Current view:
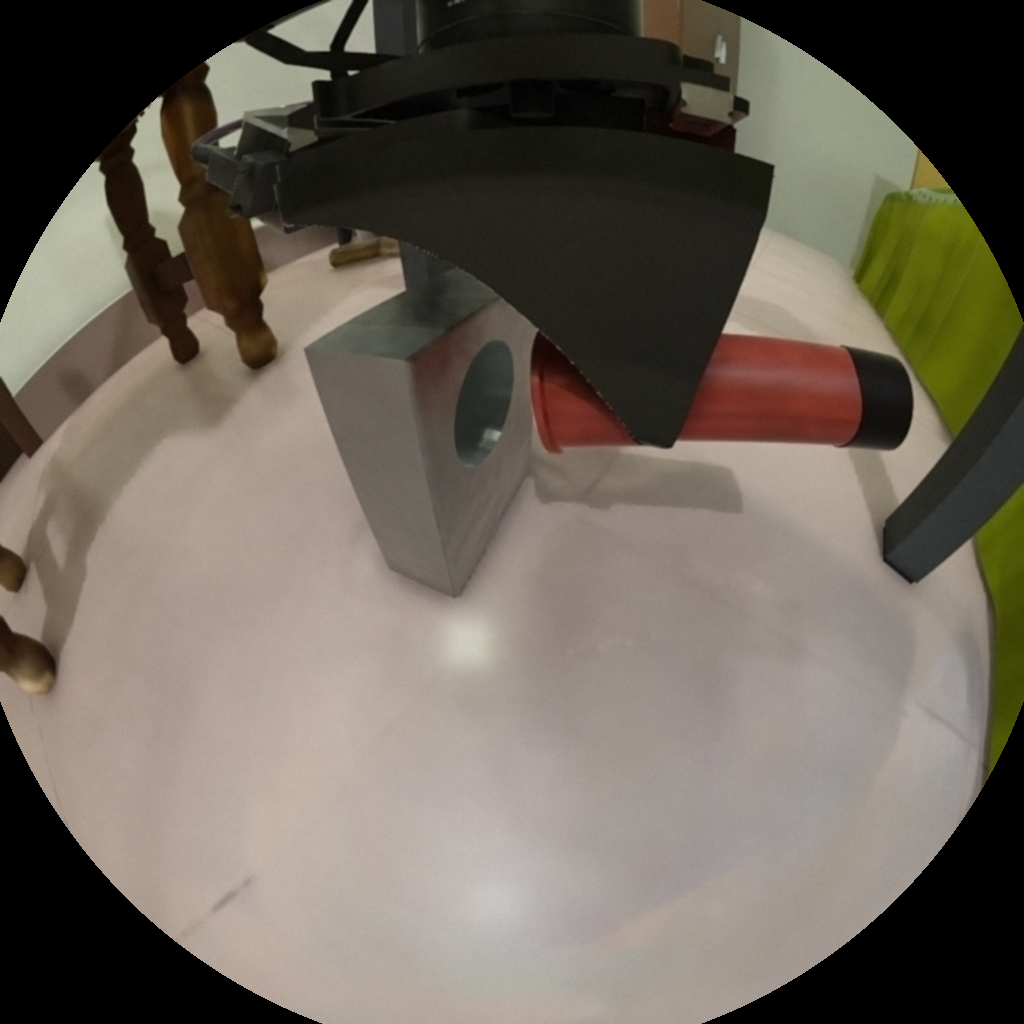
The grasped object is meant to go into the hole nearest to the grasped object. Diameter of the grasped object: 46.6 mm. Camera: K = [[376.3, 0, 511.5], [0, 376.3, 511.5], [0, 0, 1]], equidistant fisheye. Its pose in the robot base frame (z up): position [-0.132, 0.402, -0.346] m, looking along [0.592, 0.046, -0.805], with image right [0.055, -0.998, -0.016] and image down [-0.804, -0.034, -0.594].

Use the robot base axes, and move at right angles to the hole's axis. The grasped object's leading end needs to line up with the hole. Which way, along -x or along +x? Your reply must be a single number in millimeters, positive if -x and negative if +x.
+5

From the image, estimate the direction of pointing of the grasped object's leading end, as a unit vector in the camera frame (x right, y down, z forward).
[-0.93, -0.03, 0.36]

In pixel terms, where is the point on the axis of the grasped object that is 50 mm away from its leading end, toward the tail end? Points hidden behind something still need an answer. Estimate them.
[693, 386]

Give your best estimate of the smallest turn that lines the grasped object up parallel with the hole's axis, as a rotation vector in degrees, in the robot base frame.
[14, -5, -9]

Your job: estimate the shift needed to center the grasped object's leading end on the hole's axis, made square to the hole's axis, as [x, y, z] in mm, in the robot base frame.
[-5.1, 1.9, -8.9]

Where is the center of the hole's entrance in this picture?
[487, 403]

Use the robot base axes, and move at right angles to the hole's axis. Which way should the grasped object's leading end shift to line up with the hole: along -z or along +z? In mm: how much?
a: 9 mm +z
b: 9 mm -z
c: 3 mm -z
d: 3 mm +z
b

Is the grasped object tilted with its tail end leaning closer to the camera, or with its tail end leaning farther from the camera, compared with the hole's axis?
closer

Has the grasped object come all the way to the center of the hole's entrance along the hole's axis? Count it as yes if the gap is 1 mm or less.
no

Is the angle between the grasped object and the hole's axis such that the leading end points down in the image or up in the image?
down

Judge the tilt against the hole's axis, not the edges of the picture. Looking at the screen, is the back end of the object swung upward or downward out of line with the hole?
upward

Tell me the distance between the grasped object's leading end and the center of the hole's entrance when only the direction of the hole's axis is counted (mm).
22 mm

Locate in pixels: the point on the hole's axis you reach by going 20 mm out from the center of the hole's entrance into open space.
[537, 416]

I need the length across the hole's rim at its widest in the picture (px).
131 px

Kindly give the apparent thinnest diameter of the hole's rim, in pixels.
52 px

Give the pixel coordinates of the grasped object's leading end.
[549, 389]

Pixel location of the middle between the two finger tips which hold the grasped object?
[633, 397]

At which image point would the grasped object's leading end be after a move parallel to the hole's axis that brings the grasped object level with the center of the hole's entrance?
[492, 377]

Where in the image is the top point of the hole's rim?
[503, 340]

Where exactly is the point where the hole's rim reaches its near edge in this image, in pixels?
[457, 400]

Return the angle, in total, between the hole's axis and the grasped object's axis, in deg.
17°
